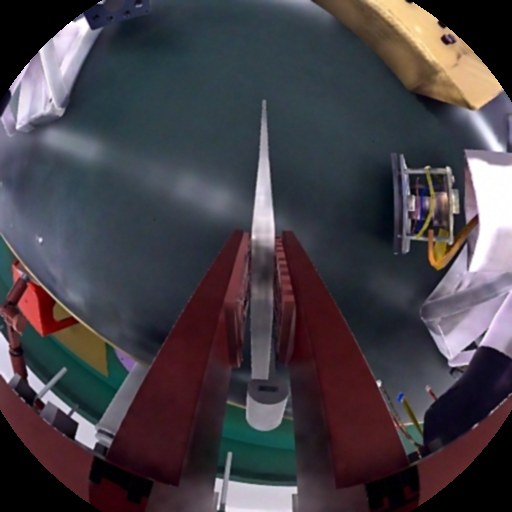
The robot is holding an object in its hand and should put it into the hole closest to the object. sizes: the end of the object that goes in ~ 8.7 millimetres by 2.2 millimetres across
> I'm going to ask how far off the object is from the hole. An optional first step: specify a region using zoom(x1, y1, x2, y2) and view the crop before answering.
zoom(210, 310, 310, 410)
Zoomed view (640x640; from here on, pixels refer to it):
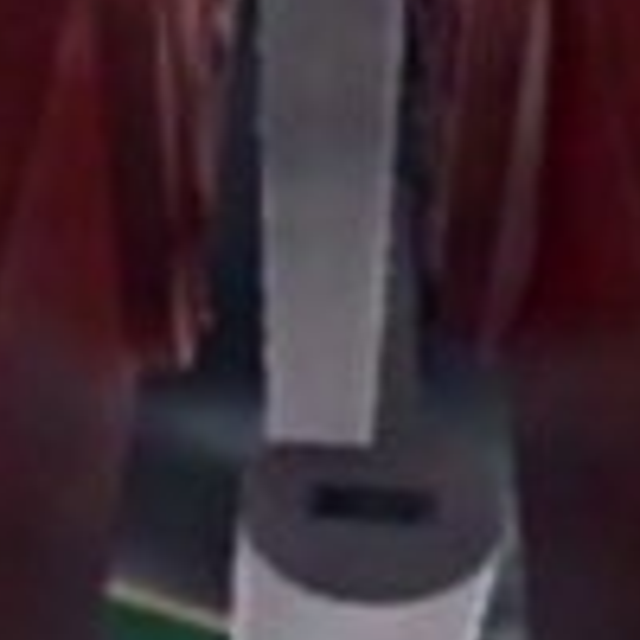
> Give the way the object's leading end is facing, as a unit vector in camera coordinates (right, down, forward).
[-0.02, 0.96, 0.28]
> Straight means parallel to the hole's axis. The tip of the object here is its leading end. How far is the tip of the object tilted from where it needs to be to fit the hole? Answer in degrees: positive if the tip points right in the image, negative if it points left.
+2°
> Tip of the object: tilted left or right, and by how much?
Right by 2°
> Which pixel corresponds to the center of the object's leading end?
[319, 433]
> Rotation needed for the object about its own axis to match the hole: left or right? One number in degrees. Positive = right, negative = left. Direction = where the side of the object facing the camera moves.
-1
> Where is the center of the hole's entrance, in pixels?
[373, 504]
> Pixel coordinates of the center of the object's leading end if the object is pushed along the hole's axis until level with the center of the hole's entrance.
[311, 522]
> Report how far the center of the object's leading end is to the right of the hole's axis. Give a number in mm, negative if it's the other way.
-5.2
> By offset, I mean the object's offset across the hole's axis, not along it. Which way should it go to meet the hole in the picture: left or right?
Right
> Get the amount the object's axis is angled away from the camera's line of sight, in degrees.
40
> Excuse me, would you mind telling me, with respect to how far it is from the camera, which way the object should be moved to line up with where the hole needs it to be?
Farther from the camera
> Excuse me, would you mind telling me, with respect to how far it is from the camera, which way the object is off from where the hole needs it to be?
Too near the camera
